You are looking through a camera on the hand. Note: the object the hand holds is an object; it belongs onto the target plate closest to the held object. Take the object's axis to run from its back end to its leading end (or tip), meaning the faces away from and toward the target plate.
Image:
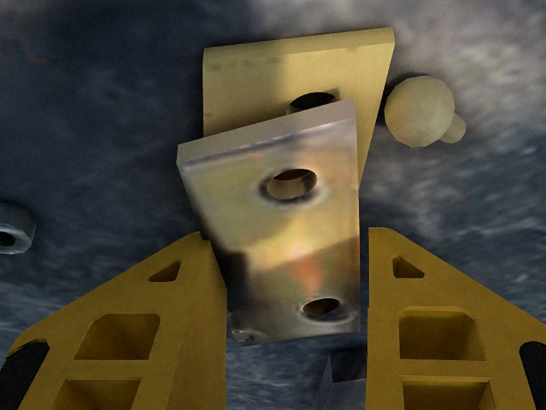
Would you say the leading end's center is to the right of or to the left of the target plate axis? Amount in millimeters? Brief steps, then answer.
Leading end at (282, 243), target plate at (279, 199)
Gap along the axis ≈ 4.4 mm
Pushed straight on, it lands at (282, 223)
Its miss has a component of 2.6 px right
Scale that way ≈ 5.49 px/mm
Offset = 2.6 / 5.49 = 0.5 mm
=> right, 0.5 mm
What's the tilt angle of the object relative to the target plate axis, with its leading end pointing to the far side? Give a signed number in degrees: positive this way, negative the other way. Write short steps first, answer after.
If it were straight, the object would be seen about 55° from end-on
It's seen about 57° from end-on
Its back end leans 57 - 55 = 2° to the far side, so its leading end points to the near side
=> -2
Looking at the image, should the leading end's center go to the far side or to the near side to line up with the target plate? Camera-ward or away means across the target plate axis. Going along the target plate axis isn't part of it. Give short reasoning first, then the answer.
Leading end at (282, 243), target plate at (279, 199)
Gap along the axis ≈ 4.4 mm
Pushed straight on, it lands at (282, 223)
Its miss has a component of 24.0 px to the far side
Scale that way ≈ 3.34 px/mm
Offset = 24.0 / 3.34 = 7.2 mm
=> near side
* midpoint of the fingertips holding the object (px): (293, 239)
